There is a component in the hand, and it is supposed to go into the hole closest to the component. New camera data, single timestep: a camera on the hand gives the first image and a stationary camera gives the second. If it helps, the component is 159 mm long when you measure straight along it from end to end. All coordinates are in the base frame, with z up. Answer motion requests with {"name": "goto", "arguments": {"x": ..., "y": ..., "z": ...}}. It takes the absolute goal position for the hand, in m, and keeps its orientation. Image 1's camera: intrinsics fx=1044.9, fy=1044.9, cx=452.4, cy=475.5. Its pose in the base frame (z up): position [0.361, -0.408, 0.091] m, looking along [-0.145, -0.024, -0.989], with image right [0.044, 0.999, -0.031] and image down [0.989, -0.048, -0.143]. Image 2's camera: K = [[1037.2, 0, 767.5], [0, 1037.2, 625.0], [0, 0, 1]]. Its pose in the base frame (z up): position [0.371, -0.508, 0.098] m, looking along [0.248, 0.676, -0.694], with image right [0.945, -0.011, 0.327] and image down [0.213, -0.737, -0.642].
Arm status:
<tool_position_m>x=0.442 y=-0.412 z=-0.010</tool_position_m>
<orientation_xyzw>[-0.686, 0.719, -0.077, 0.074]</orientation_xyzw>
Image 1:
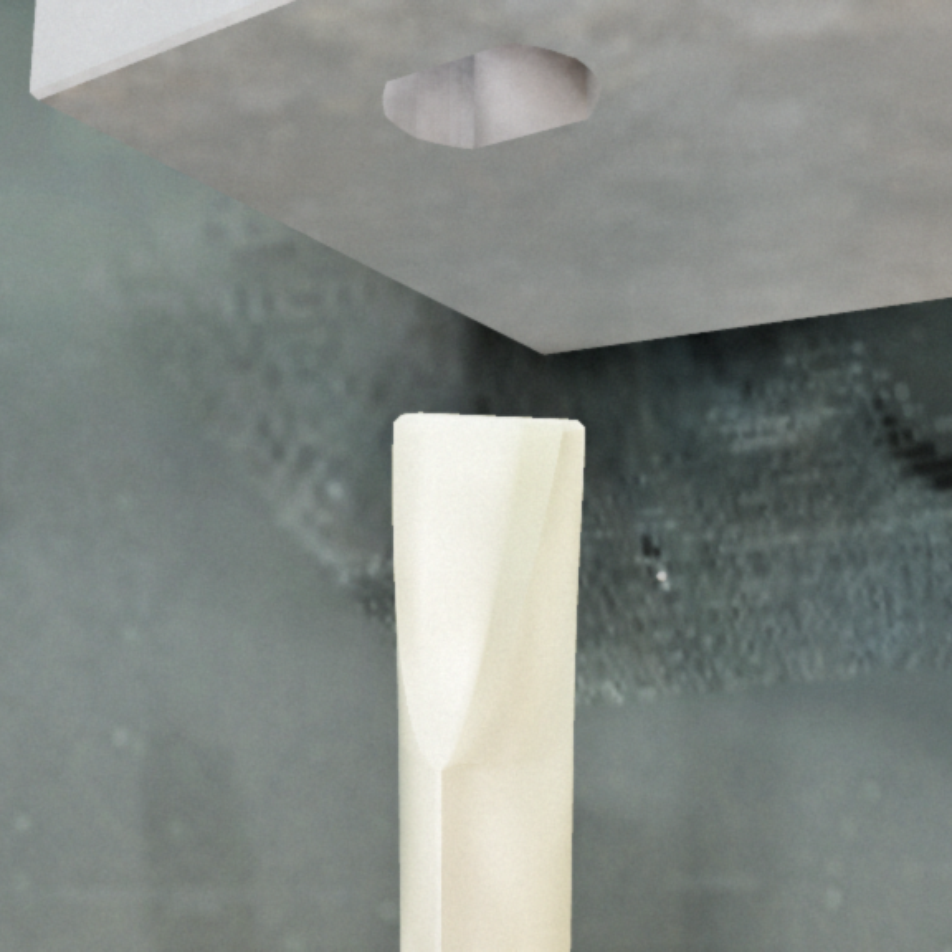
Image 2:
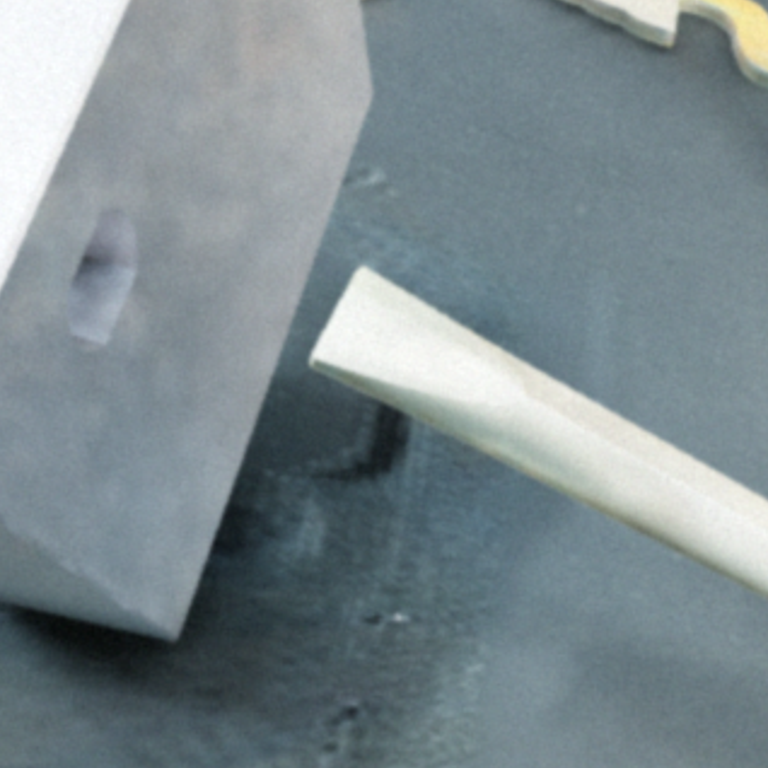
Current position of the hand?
x=0.442 y=-0.412 z=-0.010
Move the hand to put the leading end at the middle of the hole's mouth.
{"name": "goto", "arguments": {"x": 0.419, "y": -0.411, "z": -0.015}}
